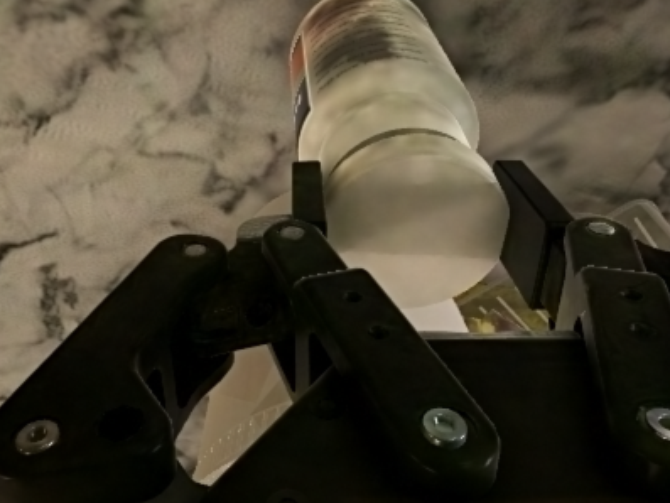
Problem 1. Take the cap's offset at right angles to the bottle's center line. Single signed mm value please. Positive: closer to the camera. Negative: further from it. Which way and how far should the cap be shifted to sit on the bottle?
3.0
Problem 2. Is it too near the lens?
No
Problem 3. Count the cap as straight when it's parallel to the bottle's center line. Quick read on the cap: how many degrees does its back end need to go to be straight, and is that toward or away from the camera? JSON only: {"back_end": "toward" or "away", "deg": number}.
{"back_end": "away", "deg": 2}
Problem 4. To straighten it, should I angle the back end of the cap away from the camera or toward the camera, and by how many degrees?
Away from the camera, 2 degrees
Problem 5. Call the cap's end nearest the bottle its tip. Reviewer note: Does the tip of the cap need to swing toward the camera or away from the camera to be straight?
The tip needs to swing 2° toward the camera.
